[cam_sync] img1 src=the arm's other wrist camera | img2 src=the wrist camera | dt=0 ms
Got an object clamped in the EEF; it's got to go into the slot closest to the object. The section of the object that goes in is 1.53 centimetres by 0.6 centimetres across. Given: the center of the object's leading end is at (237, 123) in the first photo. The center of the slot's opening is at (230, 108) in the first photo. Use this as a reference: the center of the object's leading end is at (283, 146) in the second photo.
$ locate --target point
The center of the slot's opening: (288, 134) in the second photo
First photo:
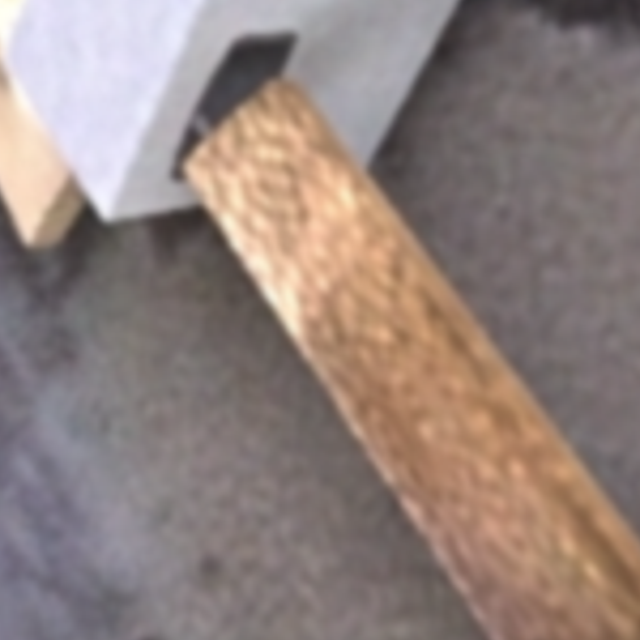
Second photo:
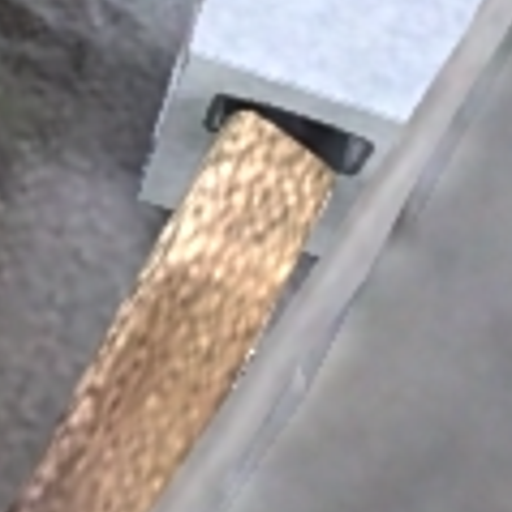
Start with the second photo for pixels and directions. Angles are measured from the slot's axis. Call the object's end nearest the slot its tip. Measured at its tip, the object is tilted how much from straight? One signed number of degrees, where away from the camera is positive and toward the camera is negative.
-7°
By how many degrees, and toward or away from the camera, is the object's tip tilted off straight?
7 degrees, toward the camera.
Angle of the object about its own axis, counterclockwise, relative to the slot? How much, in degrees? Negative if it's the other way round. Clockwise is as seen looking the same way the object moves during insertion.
-19
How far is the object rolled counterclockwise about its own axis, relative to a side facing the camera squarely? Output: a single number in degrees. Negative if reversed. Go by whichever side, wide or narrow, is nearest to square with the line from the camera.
-20
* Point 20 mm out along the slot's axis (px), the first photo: (332, 242)
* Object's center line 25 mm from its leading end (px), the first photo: (373, 318)
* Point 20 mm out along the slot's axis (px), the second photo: (253, 273)
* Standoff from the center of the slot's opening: 2.0 mm
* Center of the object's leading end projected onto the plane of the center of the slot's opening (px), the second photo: (286, 132)
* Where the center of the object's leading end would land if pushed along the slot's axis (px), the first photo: (228, 110)
